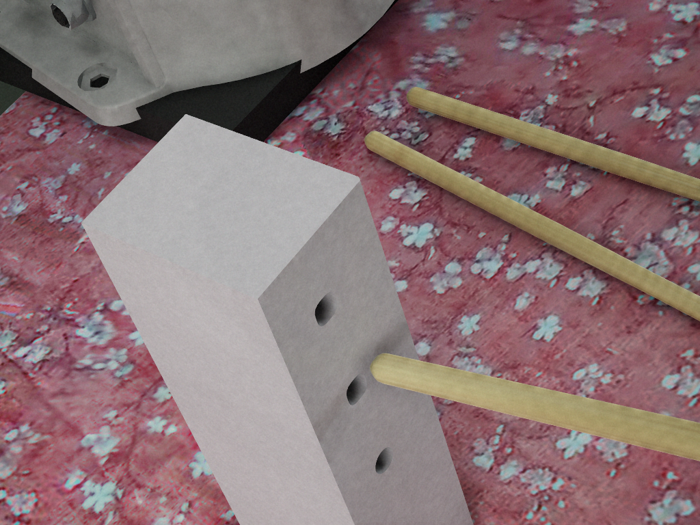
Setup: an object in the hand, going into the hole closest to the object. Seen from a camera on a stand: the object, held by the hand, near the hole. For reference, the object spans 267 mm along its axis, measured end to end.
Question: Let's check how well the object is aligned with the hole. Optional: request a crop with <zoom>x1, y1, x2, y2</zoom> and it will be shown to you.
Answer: <zoom>300, 320, 460, 480</zoom>
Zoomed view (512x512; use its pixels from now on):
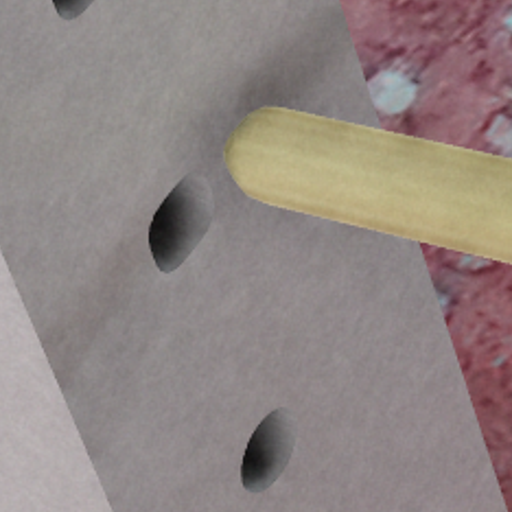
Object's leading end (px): [243, 148]
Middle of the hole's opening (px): [181, 221]
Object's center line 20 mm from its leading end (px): [428, 191]
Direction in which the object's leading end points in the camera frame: [-0.69, -0.12, 0.71]
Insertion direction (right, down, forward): [-0.78, -0.31, 0.54]
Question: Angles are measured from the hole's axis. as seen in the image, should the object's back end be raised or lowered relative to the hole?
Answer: it should be lowered.
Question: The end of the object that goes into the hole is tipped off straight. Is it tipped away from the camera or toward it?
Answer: away
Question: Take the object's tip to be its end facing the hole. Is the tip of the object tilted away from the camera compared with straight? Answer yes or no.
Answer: yes
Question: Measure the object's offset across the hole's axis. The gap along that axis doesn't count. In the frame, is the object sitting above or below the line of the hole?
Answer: Above
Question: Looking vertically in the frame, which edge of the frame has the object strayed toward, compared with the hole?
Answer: The top edge
